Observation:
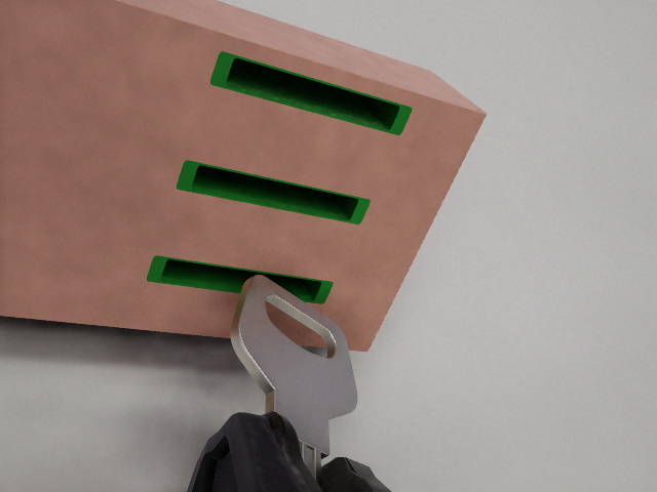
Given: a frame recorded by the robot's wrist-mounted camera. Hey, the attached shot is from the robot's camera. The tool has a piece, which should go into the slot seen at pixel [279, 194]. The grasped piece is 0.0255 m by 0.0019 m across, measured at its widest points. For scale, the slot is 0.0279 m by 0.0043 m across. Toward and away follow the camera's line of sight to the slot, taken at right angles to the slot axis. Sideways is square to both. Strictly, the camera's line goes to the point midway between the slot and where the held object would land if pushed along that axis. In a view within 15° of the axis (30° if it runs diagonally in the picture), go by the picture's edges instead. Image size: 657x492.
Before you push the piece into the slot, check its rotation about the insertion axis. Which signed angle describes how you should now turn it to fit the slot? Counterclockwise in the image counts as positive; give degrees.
+22.5°

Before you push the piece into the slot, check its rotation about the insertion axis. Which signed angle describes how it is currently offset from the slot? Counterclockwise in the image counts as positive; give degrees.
-22.5°

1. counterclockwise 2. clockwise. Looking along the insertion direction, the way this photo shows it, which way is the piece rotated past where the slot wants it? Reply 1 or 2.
2

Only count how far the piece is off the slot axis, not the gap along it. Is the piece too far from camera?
Yes

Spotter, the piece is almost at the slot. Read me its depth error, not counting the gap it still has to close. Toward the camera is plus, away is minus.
-14.4 mm

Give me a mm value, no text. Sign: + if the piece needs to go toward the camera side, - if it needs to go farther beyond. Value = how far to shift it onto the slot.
14.4

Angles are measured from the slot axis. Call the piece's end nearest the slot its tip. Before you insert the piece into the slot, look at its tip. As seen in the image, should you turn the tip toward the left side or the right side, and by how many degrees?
The left side, 20.1 degrees

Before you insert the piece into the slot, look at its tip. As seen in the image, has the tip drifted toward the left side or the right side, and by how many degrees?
The right side, 20.1 degrees

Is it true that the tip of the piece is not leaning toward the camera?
No

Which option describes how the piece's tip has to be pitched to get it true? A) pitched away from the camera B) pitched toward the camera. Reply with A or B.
A

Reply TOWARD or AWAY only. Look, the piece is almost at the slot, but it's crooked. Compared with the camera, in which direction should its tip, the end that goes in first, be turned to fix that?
AWAY
